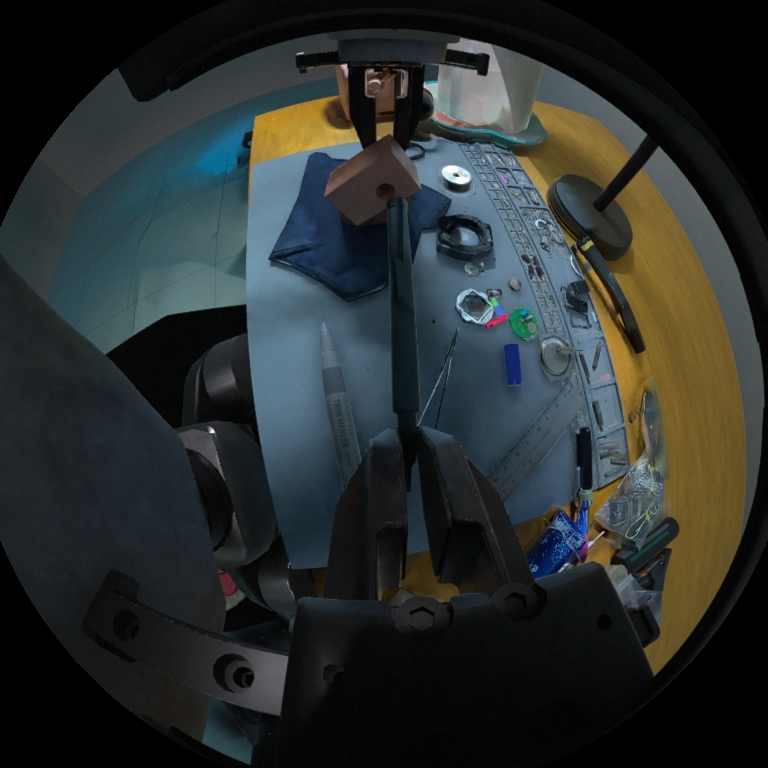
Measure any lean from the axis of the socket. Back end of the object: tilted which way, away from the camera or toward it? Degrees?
Away from the camera, 8°
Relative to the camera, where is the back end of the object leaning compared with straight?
Away from the camera
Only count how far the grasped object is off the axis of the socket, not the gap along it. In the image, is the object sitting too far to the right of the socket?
Yes
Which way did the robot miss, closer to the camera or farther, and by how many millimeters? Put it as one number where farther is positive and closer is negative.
-3.2 mm
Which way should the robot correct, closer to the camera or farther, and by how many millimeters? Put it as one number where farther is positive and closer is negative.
+3.2 mm
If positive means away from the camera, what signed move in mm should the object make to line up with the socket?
+3.2 mm
